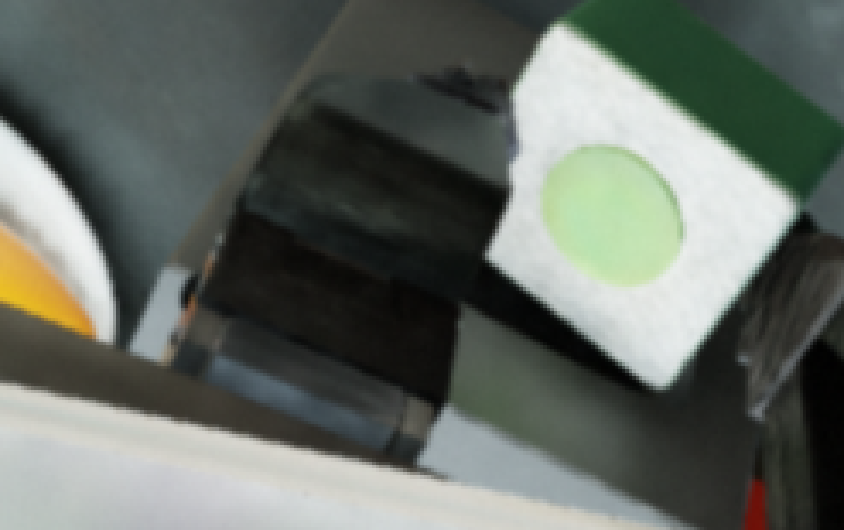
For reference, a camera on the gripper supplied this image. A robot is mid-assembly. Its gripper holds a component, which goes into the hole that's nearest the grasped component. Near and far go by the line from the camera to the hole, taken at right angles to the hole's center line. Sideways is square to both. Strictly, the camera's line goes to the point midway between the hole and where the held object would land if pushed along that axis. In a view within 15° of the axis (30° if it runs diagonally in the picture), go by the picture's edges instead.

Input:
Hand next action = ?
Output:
Turn the component 16 degrees anticlockwise, as seen from its rear end. Then slide it straight in.
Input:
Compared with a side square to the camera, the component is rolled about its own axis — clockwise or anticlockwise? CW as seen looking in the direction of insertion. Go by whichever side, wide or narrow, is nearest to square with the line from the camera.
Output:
Clockwise
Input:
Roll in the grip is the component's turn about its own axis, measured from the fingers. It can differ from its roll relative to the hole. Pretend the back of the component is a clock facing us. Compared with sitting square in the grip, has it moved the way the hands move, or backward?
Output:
It has moved the way the hands move, 23°.
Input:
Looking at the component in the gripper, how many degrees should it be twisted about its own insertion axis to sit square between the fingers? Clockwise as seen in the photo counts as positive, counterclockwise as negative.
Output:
-23°
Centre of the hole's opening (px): (570,287)
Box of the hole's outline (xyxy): [413, 167, 711, 418]
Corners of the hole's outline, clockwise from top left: (466,167), (711,295), (683,418), (413,279)
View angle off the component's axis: 52 degrees
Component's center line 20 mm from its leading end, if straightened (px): (647,172)
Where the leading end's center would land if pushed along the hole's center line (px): (571,288)
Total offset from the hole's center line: 0.02 cm
